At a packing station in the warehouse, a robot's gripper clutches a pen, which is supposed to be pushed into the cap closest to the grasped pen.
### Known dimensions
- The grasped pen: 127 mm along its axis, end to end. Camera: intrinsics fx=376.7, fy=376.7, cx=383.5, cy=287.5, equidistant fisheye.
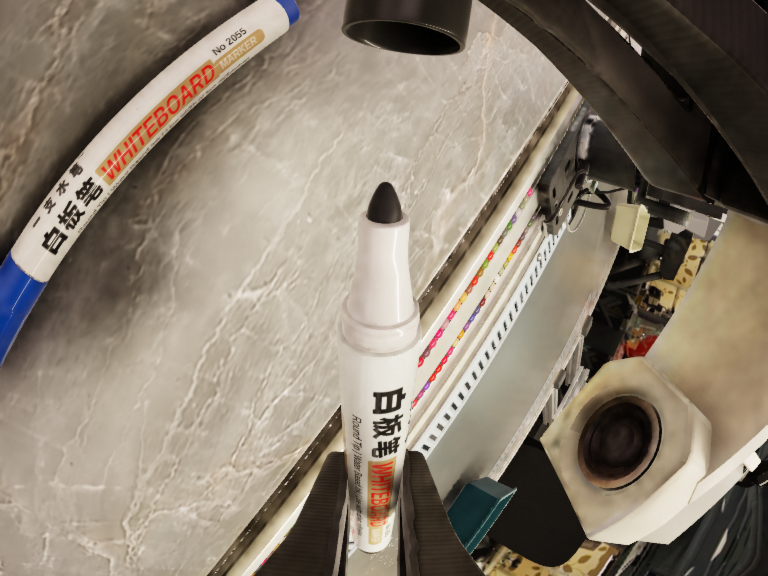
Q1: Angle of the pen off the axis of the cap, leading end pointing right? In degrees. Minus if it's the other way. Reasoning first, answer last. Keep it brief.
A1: Leading end at [385, 181]
50 mm back along its center line: [375, 424]
If it were straight, that would be at [346, 459]
The difference has a component of 26.1 px right
At about 5.08 px/mm, that's 26.1 / 5.08 = 5.1 mm
Its back end leans asin(5.1 / 50) = 6° that way, so its leading end points left
Answer: -6

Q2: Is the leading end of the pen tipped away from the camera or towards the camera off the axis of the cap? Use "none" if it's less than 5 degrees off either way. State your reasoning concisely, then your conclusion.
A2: Leading end at [385, 181]
50 mm back along its center line: [375, 424]
If it were straight, that would be at [346, 459]
The difference has a component of 34.7 px away from the camera
At about 3.54 px/mm, that's 34.7 / 3.54 = 9.8 mm
Its back end leans asin(9.8 / 50) = 11° that way, so its leading end points towards the camera
Answer: Towards

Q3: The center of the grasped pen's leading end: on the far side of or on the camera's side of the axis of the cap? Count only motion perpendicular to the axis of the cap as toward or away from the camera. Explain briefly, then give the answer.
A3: Leading end at [385, 181], cap at [403, 39]
Gap along the axis ≈ 17.4 mm
Pushed straight in, it lands at [406, 49]
Its miss has a component of 9.4 px away from the camera
Scale that way ≈ 2.04 px/mm
Offset = 9.4 / 2.04 = 4.6 mm
Answer: Far side
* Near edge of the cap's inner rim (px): [405, 23]
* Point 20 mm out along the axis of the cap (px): [377, 206]
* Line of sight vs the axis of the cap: 74 degrees
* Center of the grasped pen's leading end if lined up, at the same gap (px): [380, 185]
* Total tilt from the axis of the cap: 13 degrees
